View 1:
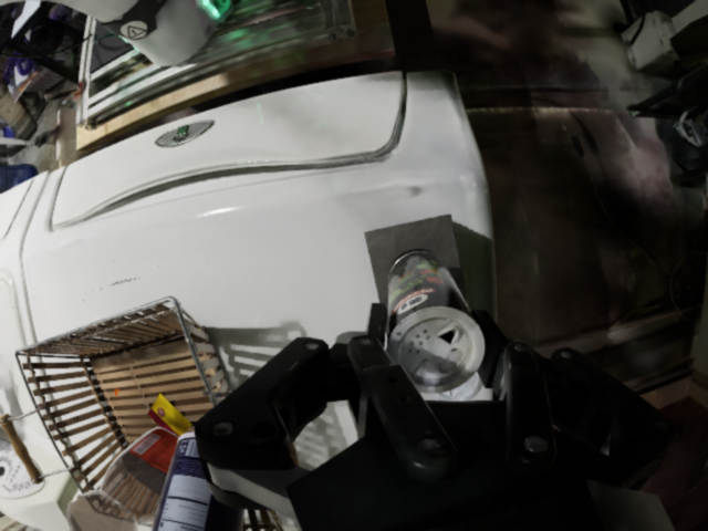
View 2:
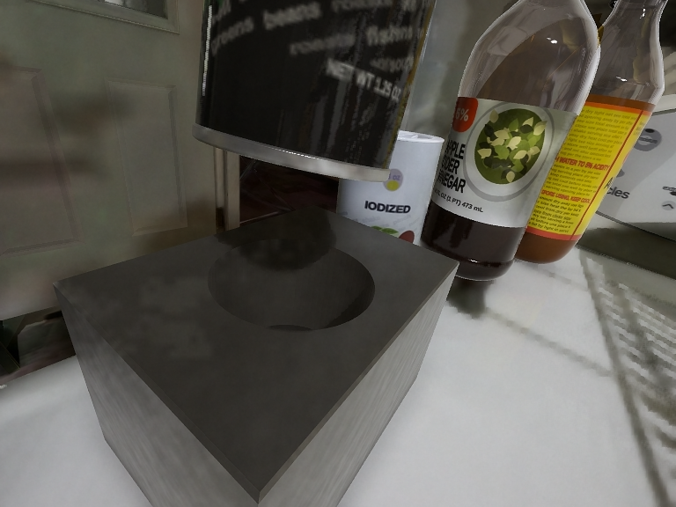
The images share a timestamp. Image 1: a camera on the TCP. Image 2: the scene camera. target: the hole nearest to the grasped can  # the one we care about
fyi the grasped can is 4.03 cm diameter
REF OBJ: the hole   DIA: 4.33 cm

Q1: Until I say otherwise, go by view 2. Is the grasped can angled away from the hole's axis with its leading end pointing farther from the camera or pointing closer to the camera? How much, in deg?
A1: Closer, 6.8 degrees
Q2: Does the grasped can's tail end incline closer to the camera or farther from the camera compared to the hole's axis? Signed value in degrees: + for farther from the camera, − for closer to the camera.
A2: +6.8
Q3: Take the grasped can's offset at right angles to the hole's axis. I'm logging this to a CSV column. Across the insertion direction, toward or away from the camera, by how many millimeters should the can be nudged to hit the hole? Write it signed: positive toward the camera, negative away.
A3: -2
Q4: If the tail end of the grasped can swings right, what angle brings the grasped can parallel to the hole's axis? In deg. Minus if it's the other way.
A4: -5.6
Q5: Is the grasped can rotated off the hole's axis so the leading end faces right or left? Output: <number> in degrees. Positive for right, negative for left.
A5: -5.6
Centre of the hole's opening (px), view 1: (418, 278)
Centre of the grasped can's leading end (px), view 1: (419, 281)
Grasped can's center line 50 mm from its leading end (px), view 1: (426, 312)
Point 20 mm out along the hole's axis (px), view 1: (419, 283)
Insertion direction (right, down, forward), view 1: [0.14, -0.12, 0.98]
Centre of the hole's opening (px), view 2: (295, 274)
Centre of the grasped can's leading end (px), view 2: (295, 158)
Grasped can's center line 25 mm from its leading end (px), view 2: (319, 21)
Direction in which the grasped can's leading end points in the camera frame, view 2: [-0.23, 0.91, 0.34]
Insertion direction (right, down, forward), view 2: [-0.14, 0.88, 0.46]
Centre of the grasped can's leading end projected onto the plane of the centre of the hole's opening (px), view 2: (286, 279)
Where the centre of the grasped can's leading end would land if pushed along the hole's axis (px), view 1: (417, 274)
